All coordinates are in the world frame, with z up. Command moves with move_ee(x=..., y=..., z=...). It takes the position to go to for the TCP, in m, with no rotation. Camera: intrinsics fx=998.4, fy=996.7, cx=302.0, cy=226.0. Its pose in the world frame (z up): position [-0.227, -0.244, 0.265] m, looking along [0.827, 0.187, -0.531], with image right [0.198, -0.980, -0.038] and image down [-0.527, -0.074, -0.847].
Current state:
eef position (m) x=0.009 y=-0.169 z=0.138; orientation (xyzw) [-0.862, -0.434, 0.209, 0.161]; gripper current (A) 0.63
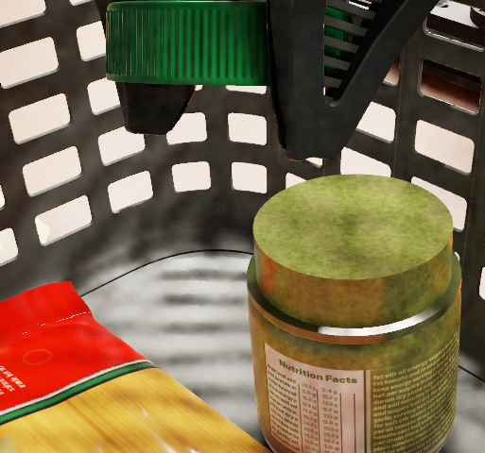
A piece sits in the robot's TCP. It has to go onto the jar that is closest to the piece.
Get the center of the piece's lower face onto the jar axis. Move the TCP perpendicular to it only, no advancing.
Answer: move_ee(x=0.015, y=-0.201, z=0.138)

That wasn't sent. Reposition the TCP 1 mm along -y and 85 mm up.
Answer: move_ee(x=0.009, y=-0.170, z=0.223)
